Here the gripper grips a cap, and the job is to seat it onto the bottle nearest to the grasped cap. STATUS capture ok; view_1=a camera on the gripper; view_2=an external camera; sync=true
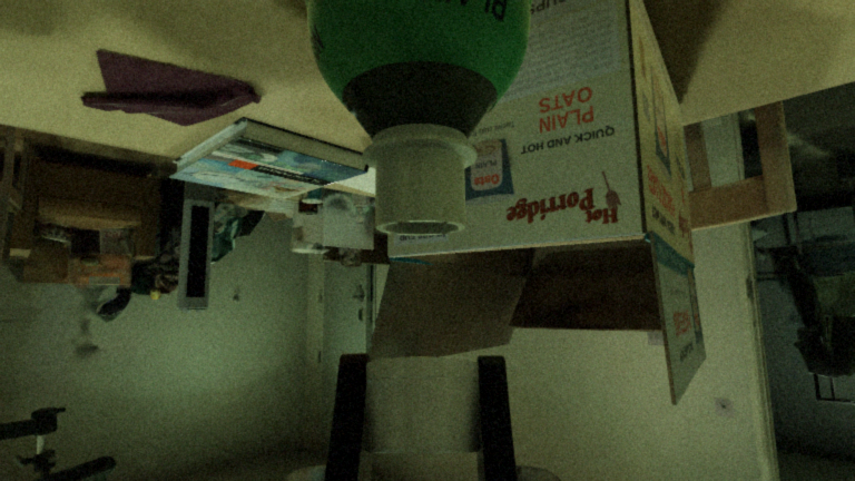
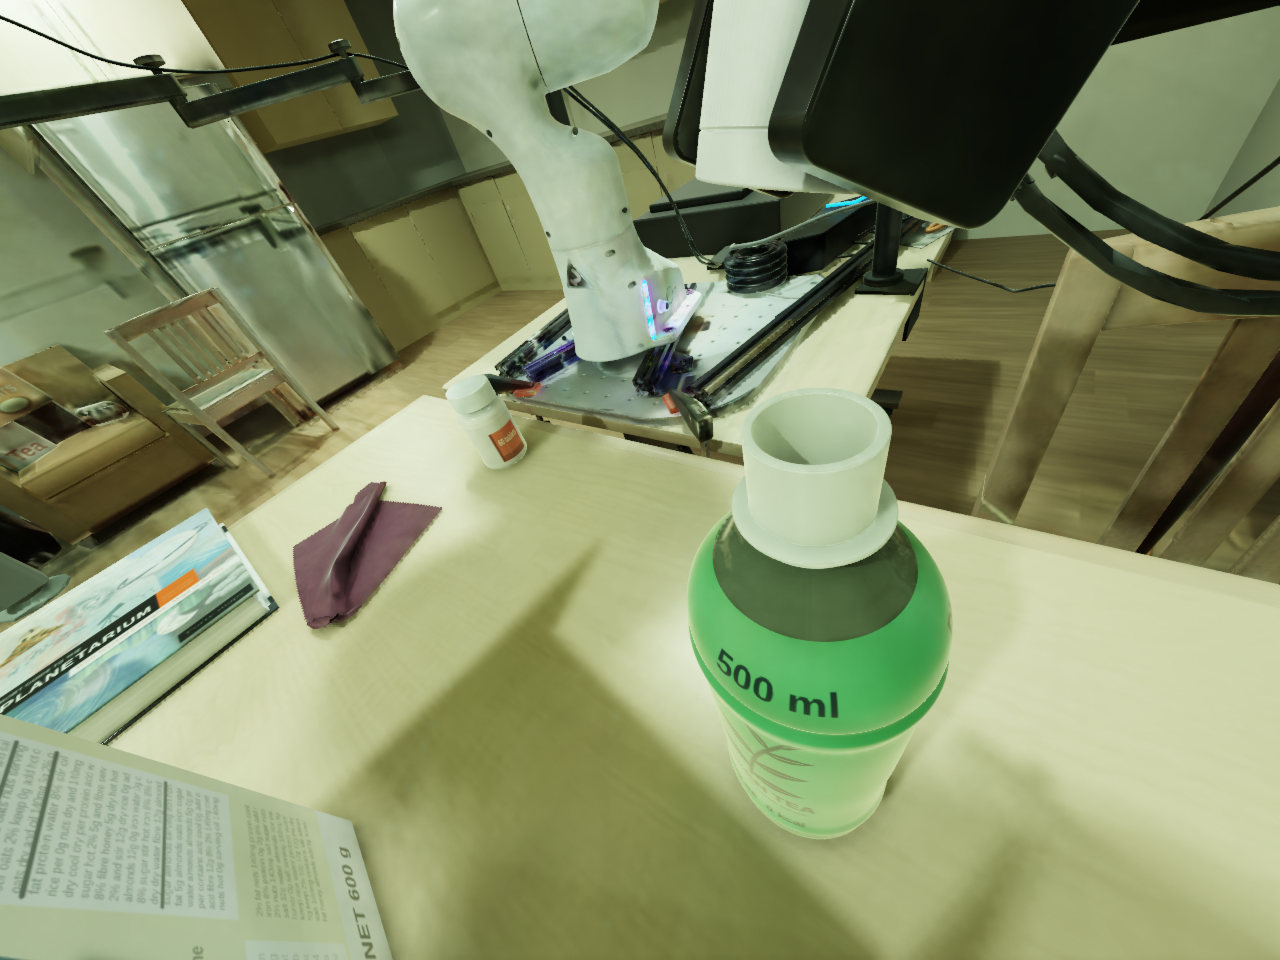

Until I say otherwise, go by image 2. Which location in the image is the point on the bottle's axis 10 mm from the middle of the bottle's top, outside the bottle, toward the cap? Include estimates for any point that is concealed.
[813, 376]
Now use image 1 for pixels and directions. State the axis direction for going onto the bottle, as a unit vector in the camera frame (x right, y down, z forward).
[-0.01, -0.99, 0.14]
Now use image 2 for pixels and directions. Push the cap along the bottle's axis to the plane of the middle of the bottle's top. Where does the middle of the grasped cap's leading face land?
[812, 425]
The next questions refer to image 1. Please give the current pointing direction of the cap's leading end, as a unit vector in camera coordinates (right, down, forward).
[0.00, -0.92, 0.40]
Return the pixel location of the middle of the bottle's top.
[420, 228]
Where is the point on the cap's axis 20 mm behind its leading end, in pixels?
[422, 448]
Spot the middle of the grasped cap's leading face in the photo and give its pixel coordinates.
[422, 365]
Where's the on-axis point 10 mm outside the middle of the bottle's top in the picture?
[421, 264]
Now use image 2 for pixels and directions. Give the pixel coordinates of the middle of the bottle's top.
[812, 425]
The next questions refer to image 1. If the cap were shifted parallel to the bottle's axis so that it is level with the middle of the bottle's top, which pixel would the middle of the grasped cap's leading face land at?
[421, 228]
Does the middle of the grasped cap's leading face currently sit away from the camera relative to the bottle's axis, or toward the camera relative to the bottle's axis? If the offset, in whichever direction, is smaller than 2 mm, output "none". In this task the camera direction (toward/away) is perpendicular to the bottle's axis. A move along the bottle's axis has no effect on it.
none
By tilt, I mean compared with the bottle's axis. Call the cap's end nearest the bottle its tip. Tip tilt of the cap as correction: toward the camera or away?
As correction, the tip should be tilted 16° toward the camera.
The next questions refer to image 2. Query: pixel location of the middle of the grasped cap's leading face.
[820, 183]
